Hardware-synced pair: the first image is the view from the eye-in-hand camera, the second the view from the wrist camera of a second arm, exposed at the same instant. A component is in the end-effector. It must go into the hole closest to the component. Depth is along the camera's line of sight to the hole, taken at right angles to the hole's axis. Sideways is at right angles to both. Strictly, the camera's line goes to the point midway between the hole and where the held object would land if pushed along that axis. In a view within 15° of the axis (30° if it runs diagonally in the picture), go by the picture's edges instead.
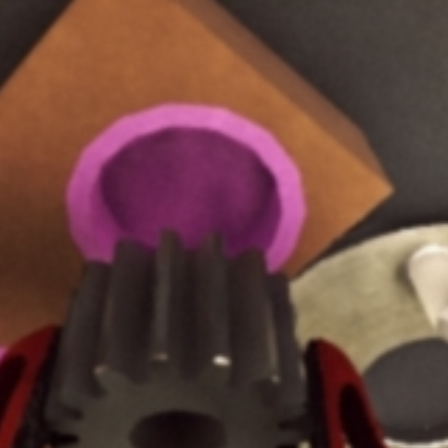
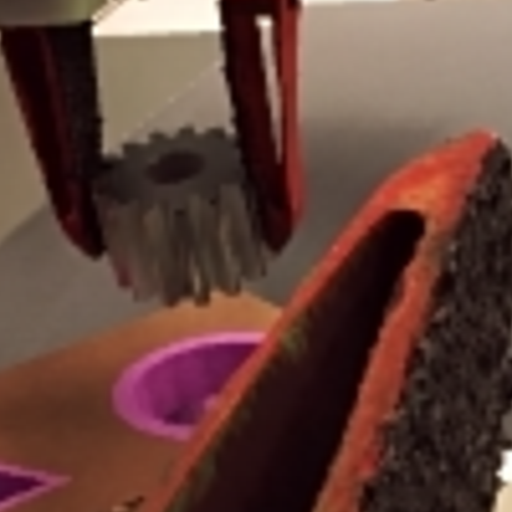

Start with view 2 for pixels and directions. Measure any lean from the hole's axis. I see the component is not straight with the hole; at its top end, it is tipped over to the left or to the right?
It is tipped to the left.
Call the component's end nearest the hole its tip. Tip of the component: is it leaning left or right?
Right.
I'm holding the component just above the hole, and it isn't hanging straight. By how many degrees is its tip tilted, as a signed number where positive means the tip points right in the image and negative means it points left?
3.6°
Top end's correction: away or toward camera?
away
